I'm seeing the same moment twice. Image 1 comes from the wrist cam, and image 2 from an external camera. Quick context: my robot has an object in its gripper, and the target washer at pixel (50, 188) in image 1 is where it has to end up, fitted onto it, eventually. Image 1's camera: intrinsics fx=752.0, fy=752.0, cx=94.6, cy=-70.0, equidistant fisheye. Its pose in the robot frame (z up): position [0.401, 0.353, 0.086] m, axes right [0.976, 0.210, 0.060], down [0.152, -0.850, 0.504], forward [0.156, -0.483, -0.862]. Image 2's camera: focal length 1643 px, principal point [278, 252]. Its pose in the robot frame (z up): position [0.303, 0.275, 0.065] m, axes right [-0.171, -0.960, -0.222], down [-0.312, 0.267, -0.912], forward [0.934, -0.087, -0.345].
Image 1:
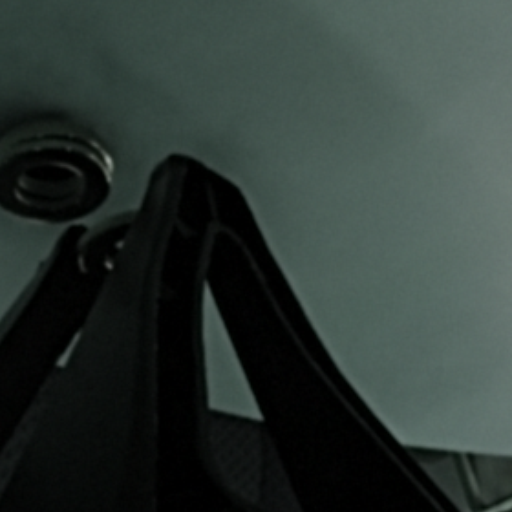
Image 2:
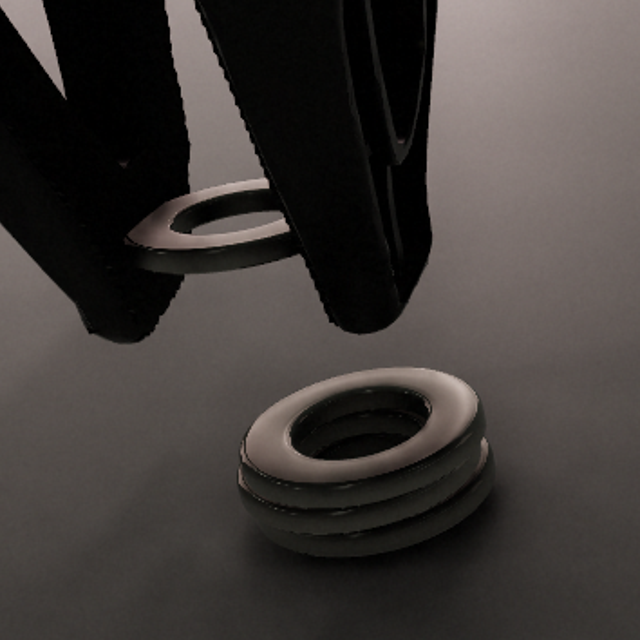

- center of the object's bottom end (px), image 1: [142, 244]
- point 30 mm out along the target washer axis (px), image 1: [55, 353]
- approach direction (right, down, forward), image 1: [-0.06, -0.50, 0.86]
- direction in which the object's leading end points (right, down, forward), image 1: [-0.09, -0.56, 0.82]
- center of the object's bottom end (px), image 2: [241, 233]
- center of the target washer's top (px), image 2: [358, 421]
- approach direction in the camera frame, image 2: [0.22, 0.91, 0.35]
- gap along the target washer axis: 13 mm
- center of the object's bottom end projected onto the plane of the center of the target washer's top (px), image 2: [276, 375]
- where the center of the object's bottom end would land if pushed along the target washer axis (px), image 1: [133, 178]
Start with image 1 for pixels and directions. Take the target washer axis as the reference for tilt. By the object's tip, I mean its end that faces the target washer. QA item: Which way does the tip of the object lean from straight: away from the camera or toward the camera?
The tip leans 4° toward the camera.
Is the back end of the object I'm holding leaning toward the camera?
No.
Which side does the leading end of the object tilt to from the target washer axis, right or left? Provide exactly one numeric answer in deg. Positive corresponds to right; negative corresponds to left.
-2
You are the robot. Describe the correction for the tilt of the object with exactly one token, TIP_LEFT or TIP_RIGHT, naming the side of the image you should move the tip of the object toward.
TIP_RIGHT
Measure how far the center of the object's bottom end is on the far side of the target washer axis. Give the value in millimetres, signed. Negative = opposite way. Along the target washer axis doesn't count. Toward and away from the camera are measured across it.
-1
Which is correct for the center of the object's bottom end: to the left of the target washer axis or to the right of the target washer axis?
right
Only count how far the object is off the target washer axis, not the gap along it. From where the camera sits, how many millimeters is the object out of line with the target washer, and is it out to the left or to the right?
13 mm, to the right
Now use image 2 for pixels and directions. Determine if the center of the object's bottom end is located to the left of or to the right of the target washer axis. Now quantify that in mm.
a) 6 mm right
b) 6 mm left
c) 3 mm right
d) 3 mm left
b
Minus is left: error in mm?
-6 mm
